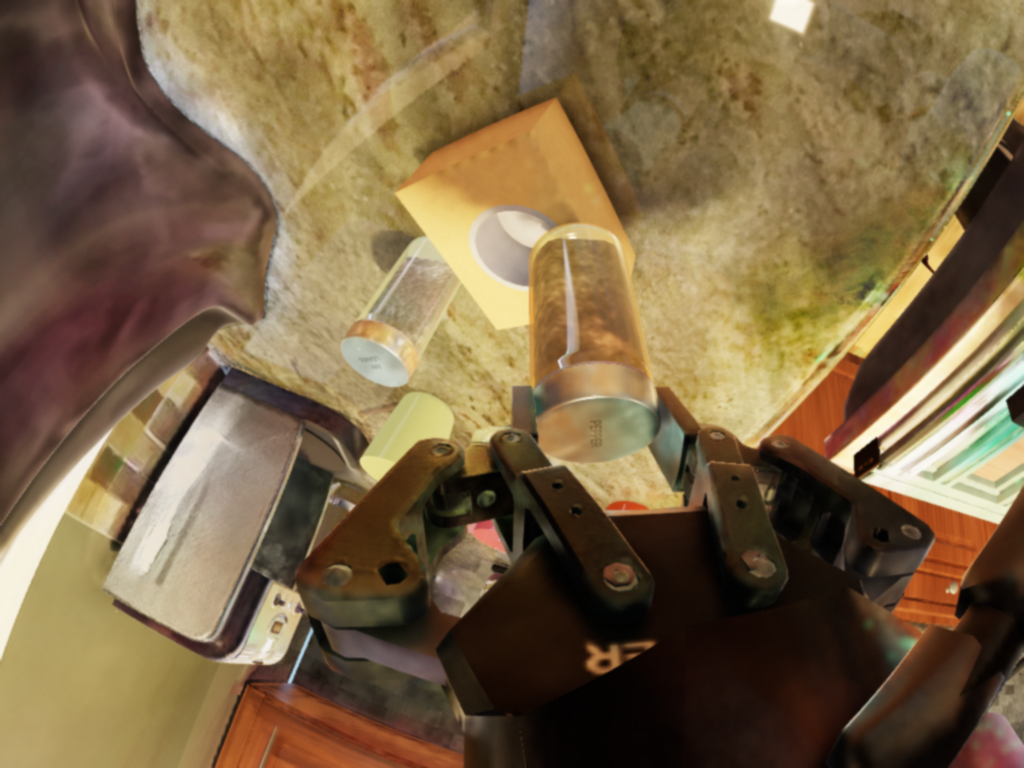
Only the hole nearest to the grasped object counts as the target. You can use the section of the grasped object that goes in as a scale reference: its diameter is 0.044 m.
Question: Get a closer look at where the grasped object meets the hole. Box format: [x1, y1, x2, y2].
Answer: [250, 110, 670, 530]
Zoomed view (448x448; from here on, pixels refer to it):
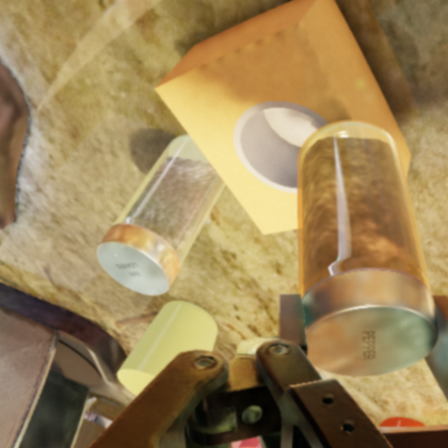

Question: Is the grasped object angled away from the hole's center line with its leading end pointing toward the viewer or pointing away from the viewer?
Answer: away

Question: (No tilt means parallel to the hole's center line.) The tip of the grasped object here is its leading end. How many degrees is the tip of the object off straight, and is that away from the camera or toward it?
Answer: 6.0°, away from the camera

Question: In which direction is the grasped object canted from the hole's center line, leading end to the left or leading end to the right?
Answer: left

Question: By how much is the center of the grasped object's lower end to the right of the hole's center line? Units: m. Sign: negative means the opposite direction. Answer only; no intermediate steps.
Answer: 0.0261

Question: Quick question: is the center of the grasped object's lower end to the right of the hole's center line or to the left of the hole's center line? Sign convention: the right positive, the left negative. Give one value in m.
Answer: 0.0261

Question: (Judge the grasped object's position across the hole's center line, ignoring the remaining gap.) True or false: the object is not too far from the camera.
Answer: True

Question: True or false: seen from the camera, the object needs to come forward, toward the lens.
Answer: False

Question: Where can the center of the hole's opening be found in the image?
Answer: [287, 150]

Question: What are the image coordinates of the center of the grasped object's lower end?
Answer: [348, 159]

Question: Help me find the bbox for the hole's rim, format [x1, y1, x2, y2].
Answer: [240, 107, 337, 188]

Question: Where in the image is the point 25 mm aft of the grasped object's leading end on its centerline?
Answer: [353, 198]

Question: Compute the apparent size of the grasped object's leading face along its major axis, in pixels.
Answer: 99

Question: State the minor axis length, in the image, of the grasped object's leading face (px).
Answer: 77

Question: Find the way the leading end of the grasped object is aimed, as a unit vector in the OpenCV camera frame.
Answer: [0.02, -0.80, 0.60]

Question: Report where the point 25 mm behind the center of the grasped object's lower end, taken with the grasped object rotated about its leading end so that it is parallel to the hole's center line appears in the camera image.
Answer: [334, 197]

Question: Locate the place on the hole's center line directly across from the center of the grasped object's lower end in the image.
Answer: [283, 158]

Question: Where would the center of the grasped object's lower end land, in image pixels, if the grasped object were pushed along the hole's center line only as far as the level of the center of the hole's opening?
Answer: [351, 150]

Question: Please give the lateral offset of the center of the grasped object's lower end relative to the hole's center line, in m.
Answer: 0.0301
